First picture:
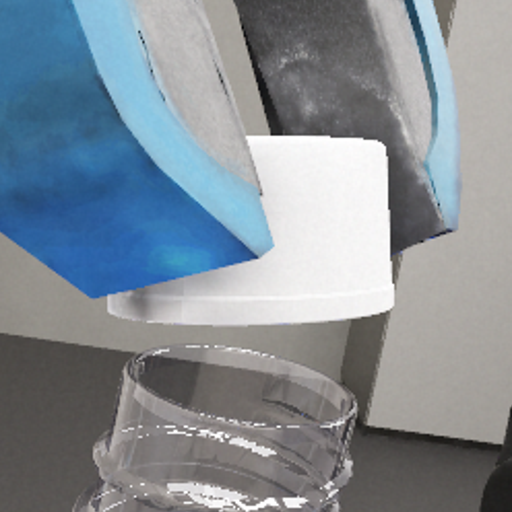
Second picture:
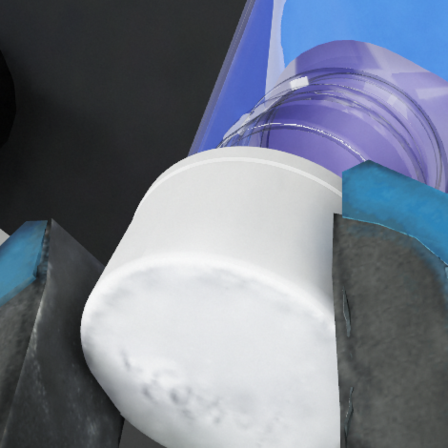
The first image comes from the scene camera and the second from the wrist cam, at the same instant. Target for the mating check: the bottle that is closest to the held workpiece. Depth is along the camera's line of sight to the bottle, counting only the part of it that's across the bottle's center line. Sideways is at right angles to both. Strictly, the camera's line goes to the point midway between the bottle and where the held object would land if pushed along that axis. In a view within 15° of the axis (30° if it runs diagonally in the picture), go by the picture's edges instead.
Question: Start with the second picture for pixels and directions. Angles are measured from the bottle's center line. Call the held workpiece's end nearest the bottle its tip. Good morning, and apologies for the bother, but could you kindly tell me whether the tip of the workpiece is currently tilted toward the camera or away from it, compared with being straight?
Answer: Toward

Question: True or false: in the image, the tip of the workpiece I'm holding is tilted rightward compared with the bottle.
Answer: False

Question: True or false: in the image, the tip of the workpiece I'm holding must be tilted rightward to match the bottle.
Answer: True

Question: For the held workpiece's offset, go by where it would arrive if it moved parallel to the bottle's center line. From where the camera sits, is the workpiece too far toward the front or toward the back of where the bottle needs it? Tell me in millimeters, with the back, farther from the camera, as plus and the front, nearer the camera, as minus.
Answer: +2.7 mm

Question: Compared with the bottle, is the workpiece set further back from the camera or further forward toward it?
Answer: Further back

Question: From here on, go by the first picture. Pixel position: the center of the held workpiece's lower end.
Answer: (252, 306)

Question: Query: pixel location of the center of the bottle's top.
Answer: (243, 379)

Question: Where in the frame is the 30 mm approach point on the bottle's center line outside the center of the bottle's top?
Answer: (283, 174)

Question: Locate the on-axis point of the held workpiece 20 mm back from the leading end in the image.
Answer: (251, 167)

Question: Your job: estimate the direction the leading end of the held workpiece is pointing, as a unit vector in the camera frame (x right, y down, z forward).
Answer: [0.01, 1.00, -0.01]

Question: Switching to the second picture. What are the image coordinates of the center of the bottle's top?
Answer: (293, 220)

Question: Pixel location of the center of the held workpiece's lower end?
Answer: (265, 261)

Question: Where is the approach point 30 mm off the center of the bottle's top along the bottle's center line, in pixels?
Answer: (219, 311)

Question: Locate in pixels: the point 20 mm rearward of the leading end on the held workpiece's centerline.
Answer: (225, 357)

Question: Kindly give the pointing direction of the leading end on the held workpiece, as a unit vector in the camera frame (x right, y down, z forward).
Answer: [0.25, -0.55, 0.80]

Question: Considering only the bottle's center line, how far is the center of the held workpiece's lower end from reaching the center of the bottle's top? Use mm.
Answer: 10.0 mm

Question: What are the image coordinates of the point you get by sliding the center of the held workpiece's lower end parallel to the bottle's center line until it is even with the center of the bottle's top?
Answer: (286, 234)

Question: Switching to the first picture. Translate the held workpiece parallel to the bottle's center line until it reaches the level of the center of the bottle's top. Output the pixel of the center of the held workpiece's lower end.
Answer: (239, 372)

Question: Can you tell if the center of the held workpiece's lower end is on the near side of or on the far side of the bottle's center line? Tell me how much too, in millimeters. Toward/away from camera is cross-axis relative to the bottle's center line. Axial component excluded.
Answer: far side, 2.7 mm

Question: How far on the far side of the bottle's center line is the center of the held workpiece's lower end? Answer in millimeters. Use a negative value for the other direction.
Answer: 2.7

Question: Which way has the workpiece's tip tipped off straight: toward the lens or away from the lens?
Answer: Toward the lens, by 8°.

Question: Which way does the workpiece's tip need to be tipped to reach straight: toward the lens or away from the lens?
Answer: Away from the lens, by 8°.

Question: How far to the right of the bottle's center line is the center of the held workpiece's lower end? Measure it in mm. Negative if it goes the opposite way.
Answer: -0.8

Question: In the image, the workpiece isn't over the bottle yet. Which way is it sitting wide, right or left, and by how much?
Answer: Left, 0.8 mm
